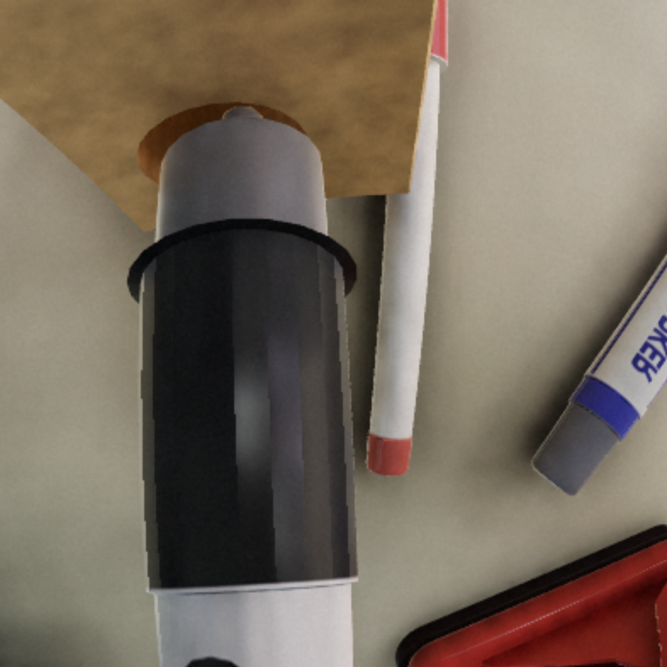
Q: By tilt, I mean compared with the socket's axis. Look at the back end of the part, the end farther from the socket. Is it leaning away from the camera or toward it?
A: Toward it
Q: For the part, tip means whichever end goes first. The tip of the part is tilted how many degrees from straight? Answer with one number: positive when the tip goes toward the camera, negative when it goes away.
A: -8°
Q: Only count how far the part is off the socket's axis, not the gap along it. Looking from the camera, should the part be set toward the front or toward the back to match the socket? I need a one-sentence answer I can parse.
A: It should be set toward the back.
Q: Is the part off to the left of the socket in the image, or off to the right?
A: It's off to the right.
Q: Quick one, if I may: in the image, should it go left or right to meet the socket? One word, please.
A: left
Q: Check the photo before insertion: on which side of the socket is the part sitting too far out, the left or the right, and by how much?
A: The right, 2.5 mm
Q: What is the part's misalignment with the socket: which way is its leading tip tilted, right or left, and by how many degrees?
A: Right, 3 degrees
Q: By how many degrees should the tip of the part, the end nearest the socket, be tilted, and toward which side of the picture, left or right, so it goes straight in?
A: 3° to the left
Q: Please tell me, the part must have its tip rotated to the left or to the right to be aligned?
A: To the left.
